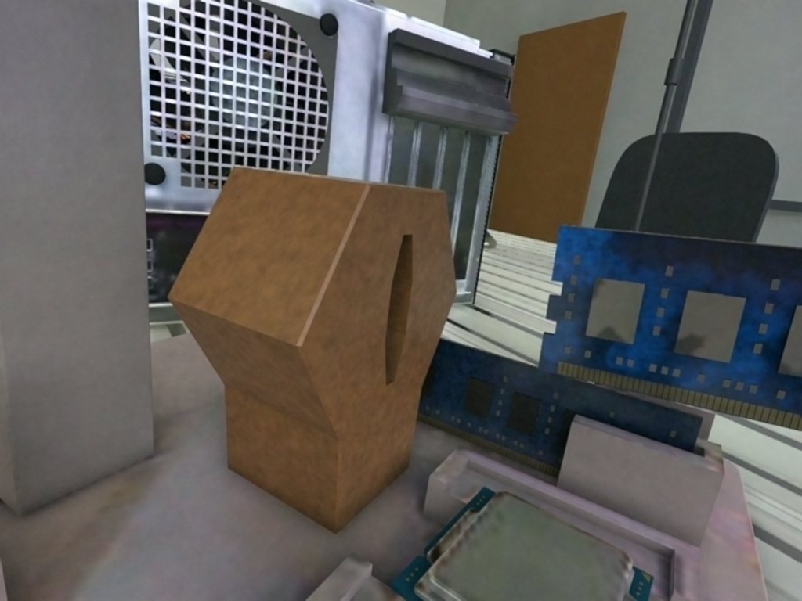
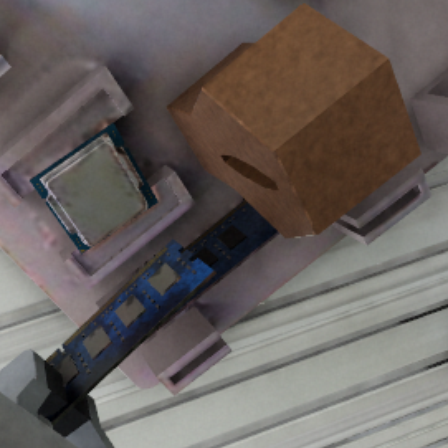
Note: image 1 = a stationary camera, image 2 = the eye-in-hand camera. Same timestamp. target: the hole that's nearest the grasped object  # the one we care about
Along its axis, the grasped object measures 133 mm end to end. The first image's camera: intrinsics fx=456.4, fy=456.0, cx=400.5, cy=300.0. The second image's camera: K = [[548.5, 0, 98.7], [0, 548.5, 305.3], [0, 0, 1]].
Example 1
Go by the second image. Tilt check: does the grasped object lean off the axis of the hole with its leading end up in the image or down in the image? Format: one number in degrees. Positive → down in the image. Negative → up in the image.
-5
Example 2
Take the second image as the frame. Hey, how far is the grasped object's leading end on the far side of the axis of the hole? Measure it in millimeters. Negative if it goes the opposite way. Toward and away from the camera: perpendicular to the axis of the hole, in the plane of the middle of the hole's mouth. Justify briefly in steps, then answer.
The second image: leading end at (193, 254), hole at (247, 171)
The first image: leading end at (548, 299), hole at (398, 312)
Let g be the gap along the axis, d the offset away from the second image's camera, and s the offset downward in the second image
s ≈ 10.1 mm
In the second image it looks 28.7 mm out along the axis: 0.97 g + 0.25 d - 0.01 s = 28.7
In the first image it looks -10.9 mm across the axis (down is positive): 0.63 d - 0.78 s = -10.9
Solving: g = 30.9 mm, d = -4.8 mm
=> -4.8
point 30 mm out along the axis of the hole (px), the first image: (526, 349)
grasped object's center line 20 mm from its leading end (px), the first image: (661, 318)
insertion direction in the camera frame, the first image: [-0.84, -0.23, 0.49]
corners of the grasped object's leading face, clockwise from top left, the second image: (173, 238), (213, 270), (216, 273), (175, 241)
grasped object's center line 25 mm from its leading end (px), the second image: (136, 307)
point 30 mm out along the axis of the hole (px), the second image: (175, 229)
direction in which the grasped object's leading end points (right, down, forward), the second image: [0.72, -0.69, -0.09]
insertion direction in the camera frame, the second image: [0.78, -0.62, -0.09]
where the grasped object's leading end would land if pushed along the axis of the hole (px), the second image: (270, 193)
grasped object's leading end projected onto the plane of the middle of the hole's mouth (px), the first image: (416, 269)
